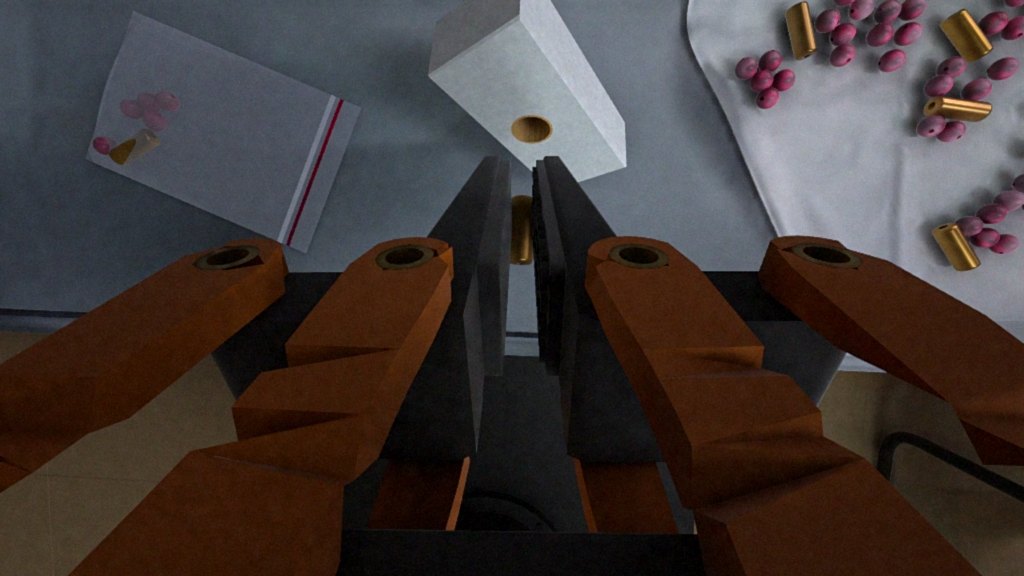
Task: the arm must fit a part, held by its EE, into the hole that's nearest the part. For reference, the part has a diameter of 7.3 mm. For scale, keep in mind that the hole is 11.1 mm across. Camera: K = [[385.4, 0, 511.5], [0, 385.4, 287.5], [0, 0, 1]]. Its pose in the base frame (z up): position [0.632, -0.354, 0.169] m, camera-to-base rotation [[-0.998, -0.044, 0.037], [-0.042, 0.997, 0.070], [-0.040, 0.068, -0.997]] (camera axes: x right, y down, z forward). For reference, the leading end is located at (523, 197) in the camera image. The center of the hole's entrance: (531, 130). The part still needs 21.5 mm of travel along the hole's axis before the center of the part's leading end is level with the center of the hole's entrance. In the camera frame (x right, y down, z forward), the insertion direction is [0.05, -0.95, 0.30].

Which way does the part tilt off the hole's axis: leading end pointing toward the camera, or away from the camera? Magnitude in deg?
Toward, 14°
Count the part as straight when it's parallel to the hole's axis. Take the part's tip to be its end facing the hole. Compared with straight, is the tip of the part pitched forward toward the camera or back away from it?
The tip is pitched forward toward the camera.
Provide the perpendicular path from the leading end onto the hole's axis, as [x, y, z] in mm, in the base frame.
[-1.7, -1.0, 2.7]
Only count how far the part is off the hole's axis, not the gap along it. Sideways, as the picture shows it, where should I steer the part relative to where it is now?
Further right
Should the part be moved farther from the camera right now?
No
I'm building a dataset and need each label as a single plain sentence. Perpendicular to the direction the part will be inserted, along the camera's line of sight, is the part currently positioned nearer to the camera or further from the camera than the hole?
It is positioned further from the camera.
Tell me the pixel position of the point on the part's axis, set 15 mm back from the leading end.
(520, 248)
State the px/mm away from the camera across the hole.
2.3
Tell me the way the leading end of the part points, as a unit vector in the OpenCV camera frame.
[0.04, -1.00, 0.06]
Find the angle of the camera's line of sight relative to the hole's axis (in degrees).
50°
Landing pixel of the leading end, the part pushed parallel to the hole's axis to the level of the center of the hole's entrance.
(526, 136)
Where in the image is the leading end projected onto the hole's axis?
(528, 192)
